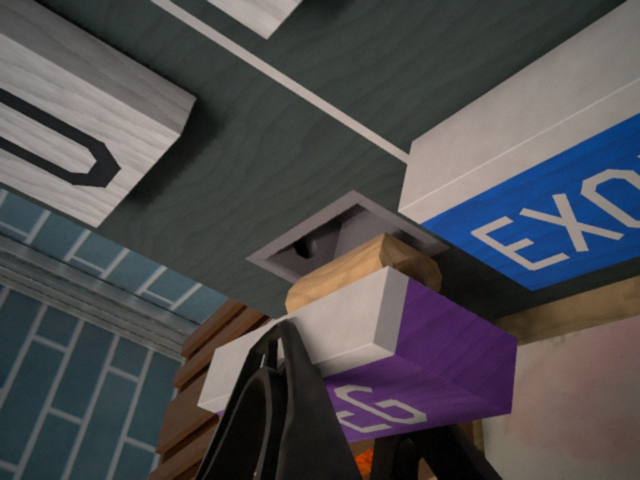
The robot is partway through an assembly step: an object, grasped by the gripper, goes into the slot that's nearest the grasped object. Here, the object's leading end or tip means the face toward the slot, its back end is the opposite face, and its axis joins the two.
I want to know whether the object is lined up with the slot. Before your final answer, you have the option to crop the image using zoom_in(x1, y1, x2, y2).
zoom_in(190, 80, 540, 430)
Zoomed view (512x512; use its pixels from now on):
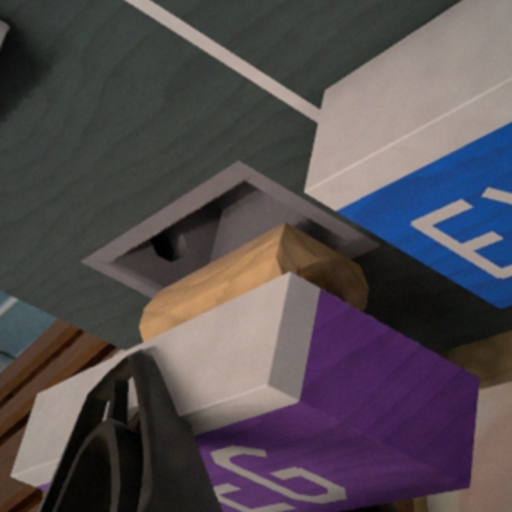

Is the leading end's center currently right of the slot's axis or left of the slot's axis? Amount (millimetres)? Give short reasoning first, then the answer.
Leading end at (253, 278), slot at (218, 253)
Gap along the axis ≈ 2.2 mm
Pushed straight in, it lands at (255, 267)
Its miss has a component of 39.4 px right
Scale that way ≈ 5.91 px/mm
Offset = 39.4 / 5.91 = 6.7 mm
So: Right, 6.7 mm

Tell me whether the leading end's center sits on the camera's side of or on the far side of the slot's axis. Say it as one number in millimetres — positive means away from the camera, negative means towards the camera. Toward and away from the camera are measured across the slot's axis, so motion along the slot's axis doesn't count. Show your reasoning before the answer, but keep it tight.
Leading end at (253, 278), slot at (218, 253)
Gap along the axis ≈ 2.2 mm
Pushed straight in, it lands at (255, 267)
Its miss has a component of 4.8 px away from the camera
Scale that way ≈ 2.83 px/mm
Offset = 4.8 / 2.83 = 1.7 mm
So: 1.7

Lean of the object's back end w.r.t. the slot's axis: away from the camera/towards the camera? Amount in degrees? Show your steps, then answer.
If it were straight, the object would be seen about 62° from end-on
It's seen about 61° from end-on
Its back end leans 62 - 61 = 1° towards the camera, so its leading end points away from the camera
So: Towards, 1°

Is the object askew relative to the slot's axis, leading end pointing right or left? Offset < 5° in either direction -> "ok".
ok

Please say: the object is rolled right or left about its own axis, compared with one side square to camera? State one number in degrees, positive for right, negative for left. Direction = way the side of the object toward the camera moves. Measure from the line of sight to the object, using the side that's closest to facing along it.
31

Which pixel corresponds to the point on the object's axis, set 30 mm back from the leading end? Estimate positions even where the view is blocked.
(215, 444)

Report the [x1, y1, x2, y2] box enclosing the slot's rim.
[108, 182, 345, 310]

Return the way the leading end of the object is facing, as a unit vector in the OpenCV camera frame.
[0.22, -0.83, 0.51]

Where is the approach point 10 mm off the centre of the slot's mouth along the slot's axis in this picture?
(205, 305)

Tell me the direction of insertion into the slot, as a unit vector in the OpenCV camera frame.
[0.22, -0.84, 0.49]

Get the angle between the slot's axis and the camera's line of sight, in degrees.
61°
